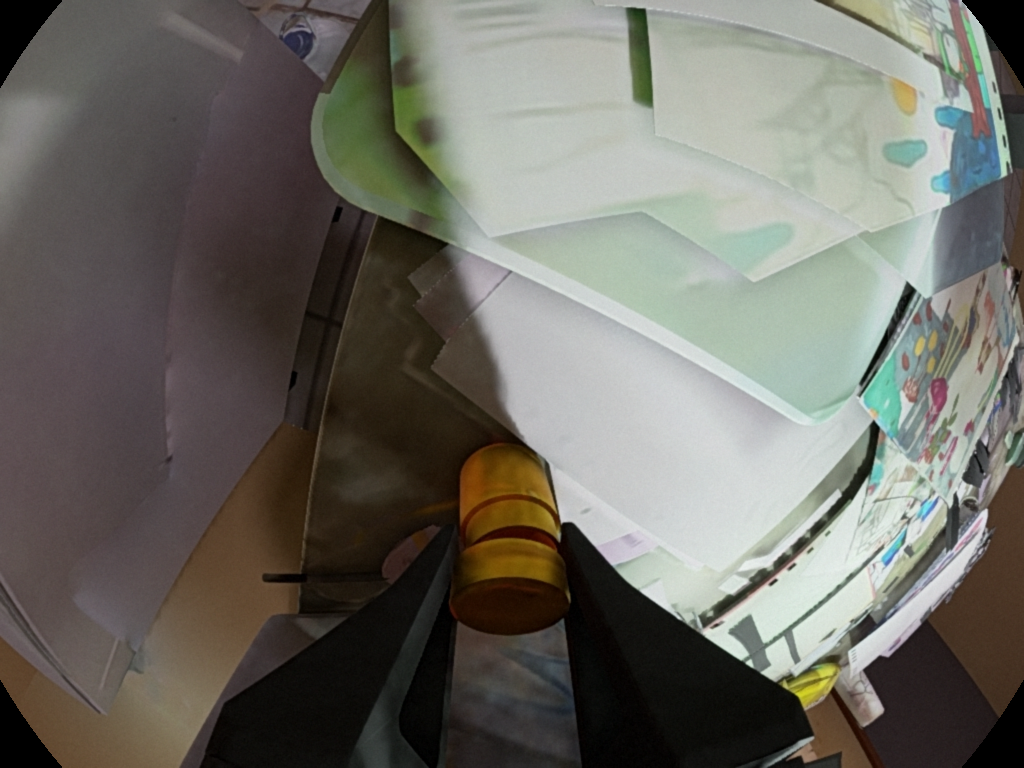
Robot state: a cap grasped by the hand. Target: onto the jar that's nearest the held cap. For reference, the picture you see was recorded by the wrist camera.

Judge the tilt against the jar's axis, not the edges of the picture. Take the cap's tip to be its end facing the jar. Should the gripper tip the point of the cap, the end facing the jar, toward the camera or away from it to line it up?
Away from it
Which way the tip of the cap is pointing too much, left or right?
It points too much to the right.
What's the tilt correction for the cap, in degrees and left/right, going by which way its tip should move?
5° left
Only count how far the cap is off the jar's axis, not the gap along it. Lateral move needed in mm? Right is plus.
1.8 mm
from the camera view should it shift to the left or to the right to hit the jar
to the right
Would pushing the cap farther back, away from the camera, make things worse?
Yes
